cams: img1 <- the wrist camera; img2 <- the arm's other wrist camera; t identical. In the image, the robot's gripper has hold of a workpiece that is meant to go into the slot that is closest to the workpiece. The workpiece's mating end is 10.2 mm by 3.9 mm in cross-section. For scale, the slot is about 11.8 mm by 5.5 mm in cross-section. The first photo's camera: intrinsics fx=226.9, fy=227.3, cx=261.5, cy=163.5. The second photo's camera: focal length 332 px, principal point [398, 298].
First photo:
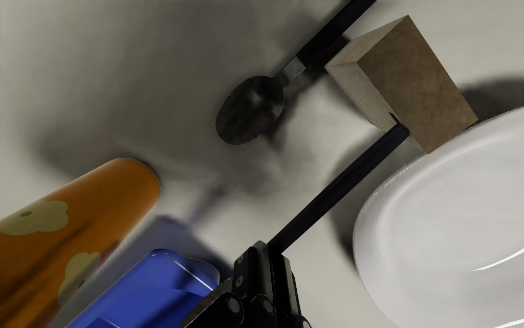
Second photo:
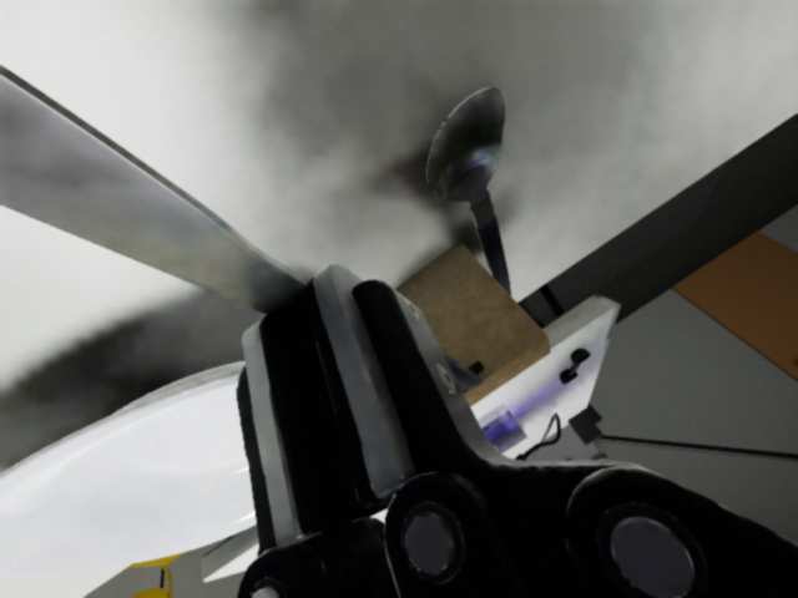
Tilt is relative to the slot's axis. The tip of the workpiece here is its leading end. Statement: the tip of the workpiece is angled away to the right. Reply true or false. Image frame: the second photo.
true

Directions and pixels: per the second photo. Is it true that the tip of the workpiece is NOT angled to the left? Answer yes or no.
yes

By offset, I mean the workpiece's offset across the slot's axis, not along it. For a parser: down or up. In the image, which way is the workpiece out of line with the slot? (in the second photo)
down

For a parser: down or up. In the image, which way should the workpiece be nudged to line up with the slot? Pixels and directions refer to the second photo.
up

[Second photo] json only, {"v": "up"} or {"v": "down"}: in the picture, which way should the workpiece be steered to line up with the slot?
{"v": "up"}

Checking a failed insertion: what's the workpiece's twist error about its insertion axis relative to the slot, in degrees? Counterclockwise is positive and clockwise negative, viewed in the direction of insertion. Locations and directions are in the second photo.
-15°

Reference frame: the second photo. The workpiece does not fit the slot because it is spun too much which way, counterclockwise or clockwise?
clockwise

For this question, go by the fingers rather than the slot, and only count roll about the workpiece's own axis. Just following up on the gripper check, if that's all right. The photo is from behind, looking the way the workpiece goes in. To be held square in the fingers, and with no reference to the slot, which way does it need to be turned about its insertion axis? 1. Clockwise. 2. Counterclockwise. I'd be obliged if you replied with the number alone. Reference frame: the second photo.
2

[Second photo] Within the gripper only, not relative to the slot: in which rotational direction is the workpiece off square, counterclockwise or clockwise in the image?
Clockwise

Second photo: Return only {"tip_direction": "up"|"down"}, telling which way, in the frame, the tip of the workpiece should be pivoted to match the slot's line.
{"tip_direction": "down"}
